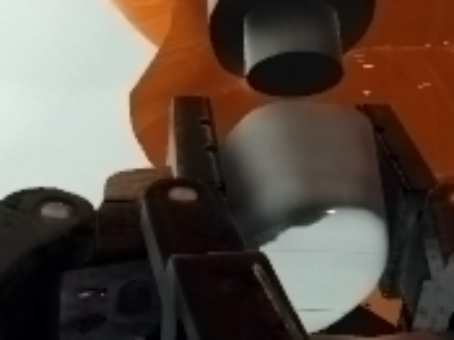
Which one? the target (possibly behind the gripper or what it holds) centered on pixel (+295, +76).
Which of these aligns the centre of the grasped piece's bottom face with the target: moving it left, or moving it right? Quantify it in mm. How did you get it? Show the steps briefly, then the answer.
Leading end at (286, 181), target at (295, 76)
Gap along the axis ≈ 17.4 mm
Pushed straight on, it lands at (281, 97)
Its miss has a component of 14.7 px left
Scale that way ≈ 5.31 px/mm
Offset = 14.7 / 5.31 = 2.8 mm
Answer: 2.8 mm right
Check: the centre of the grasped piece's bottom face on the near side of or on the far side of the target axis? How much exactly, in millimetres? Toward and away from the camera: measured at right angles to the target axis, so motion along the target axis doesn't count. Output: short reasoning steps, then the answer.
Leading end at (286, 181), target at (295, 76)
Gap along the axis ≈ 17.4 mm
Pushed straight on, it lands at (281, 97)
Its miss has a component of 19.8 px to the far side
Scale that way ≈ 2.47 px/mm
Offset = 19.8 / 2.47 = 8.0 mm
Answer: 8.0 mm to the far side
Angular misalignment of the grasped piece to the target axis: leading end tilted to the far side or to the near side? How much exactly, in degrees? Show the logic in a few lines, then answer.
If it were straight, the grasped piece would be seen about 68° from end-on
It's seen about 55° from end-on
Its tail end leans 68 - 55 = 13° to the near side, so its leading end points to the far side
Answer: 13° to the far side
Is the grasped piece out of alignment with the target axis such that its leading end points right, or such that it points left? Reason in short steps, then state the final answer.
Leading end at (286, 181)
20 mm back along its center line: (295, 277)
If it were straight, that would be at (291, 287)
The difference has a component of 4.3 px right
At about 5.8 px/mm, that's 4.3 / 5.8 = 0.7 mm
Its tail end leans asin(0.7 / 20) = 2° that way, so its leading end points left
Answer: left
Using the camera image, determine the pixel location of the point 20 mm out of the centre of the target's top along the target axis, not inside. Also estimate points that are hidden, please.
(302, 177)
